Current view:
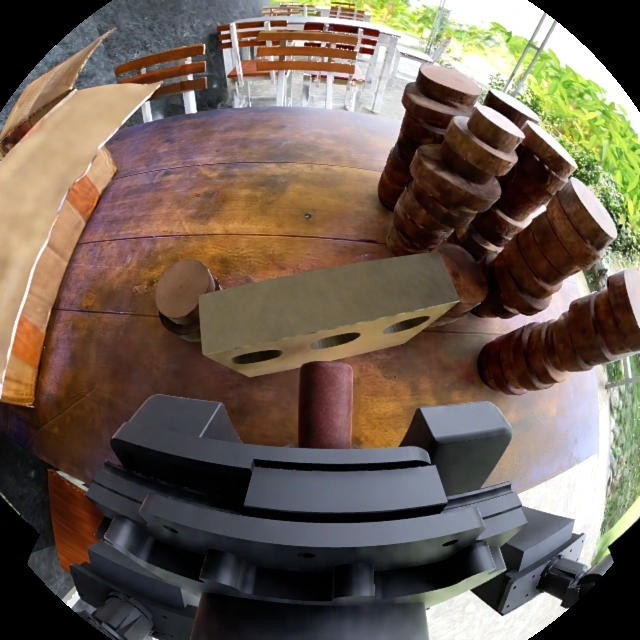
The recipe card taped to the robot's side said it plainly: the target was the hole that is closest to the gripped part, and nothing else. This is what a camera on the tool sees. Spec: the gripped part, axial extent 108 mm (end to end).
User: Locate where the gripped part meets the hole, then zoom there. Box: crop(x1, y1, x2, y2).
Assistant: crop(250, 290, 420, 460)
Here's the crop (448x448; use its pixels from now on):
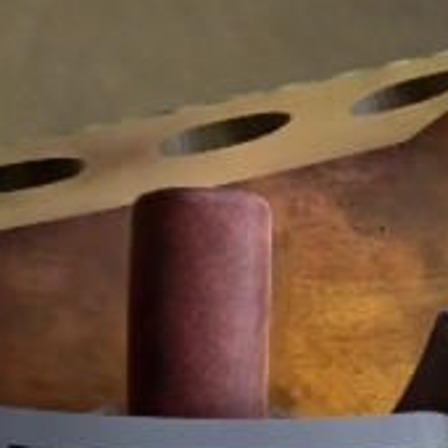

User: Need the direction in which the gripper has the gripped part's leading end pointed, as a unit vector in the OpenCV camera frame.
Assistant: [0.02, -0.95, 0.31]

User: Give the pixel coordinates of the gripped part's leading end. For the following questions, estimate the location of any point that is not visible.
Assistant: (200, 193)

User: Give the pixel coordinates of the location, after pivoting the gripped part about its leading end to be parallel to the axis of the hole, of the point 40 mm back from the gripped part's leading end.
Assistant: (239, 363)

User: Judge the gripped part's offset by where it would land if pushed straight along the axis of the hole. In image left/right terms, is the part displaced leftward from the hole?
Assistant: Yes

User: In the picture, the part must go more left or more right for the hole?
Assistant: More right

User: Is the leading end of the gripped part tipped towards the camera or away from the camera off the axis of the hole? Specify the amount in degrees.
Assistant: away, 1°

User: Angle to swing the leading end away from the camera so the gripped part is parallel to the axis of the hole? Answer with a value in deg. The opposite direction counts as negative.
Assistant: -1

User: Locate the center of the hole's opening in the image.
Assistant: (222, 135)

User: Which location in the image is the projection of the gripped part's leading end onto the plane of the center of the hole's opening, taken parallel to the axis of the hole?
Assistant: (186, 136)

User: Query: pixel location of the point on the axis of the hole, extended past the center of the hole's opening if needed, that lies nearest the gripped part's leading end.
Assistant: (236, 190)

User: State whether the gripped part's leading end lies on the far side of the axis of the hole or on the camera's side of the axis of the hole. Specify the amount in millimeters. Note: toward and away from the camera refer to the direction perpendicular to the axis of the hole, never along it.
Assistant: Can't tell exactly from this view: somewhere between 19.0 mm to the camera's side and 6.0 mm to the camera's side. I'd look again from closer, or from another side.

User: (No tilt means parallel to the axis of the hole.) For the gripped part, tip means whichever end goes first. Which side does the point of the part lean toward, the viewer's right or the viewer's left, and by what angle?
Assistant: The viewer's right, 14°

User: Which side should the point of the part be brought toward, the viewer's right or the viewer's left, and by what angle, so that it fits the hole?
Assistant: The viewer's left, 14°

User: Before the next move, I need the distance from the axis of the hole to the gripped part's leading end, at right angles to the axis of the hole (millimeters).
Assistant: 12.0 mm
